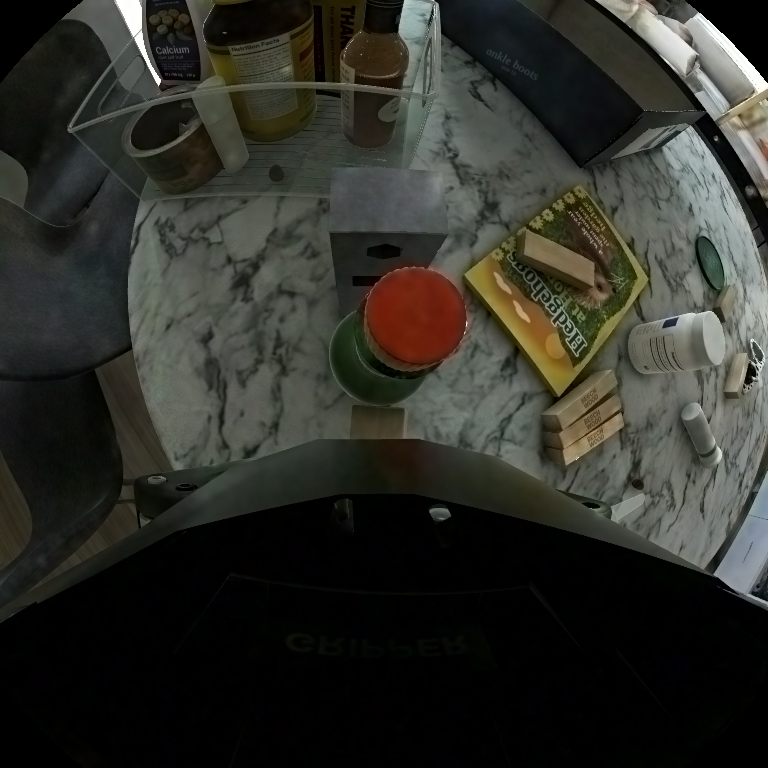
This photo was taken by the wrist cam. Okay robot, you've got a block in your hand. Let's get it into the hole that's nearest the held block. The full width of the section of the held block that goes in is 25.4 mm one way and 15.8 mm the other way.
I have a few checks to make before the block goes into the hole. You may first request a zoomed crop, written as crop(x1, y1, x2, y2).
crop(260, 210, 550, 500)
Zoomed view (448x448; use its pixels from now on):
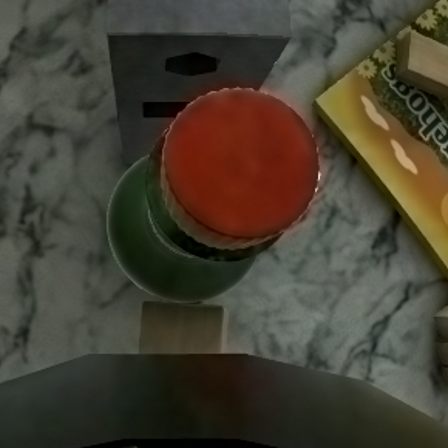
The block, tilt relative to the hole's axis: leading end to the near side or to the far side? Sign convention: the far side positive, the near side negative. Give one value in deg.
10
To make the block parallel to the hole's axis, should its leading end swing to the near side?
Yes
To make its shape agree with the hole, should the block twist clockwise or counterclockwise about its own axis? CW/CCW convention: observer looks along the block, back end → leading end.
Clockwise
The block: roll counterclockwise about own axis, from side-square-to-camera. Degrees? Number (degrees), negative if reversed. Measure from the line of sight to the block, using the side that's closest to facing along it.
10
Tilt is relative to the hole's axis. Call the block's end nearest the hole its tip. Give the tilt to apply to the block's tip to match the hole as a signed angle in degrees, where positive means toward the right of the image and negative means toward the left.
-6°
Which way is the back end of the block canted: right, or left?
It's canted left.
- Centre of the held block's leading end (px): (186, 306)
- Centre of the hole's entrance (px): (181, 110)
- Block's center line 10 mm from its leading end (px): (184, 338)
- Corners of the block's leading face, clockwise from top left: (141, 300), (224, 304), (228, 312), (153, 307)
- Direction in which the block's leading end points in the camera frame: [0.08, -0.98, 0.21]
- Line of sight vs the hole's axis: 71 deg
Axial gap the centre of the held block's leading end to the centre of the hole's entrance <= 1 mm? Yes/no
No
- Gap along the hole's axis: 65 mm
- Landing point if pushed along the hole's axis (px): (181, 105)
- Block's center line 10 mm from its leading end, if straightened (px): (187, 338)
